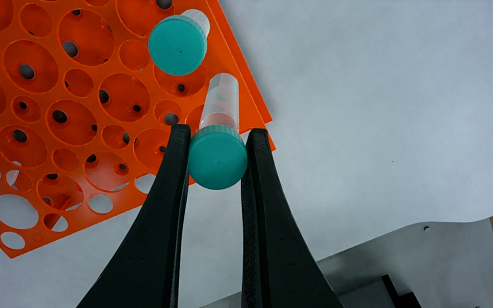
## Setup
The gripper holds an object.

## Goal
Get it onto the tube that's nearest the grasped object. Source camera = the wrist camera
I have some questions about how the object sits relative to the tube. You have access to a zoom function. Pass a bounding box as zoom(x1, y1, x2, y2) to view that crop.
zoom(160, 80, 290, 210)
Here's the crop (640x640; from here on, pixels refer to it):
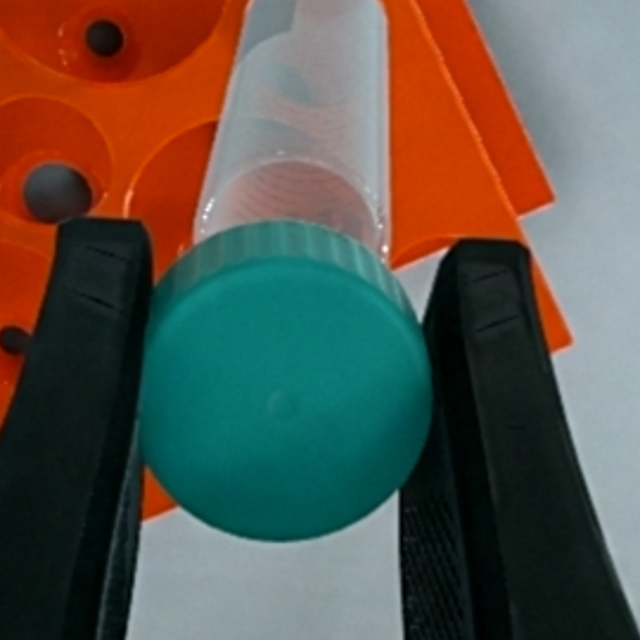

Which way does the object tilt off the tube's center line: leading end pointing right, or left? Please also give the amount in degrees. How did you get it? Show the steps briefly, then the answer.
Leading end at (278, 359)
10 mm back along its center line: (282, 403)
If it were straight, that would be at (270, 424)
The difference has a component of 10.0 px right
At about 14.52 px/mm, that's 10.0 / 14.52 = 0.7 mm
Its back end leans asin(0.7 / 10) = 4° that way, so its leading end points left
Answer: left, 4°

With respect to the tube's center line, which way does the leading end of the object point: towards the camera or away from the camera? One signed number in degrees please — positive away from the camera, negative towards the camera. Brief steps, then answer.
If it were straight, the object would be seen about 27° from end-on
It's seen about 18° from end-on
Its back end leans 27 - 18 = 9° towards the camera, so its leading end points away from the camera
Answer: 9
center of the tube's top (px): (292, 242)
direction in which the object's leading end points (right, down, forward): [-0.11, -0.31, 0.94]
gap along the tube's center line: 21.4 mm
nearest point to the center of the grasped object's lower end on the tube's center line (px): (277, 354)
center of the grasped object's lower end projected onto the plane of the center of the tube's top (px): (293, 246)
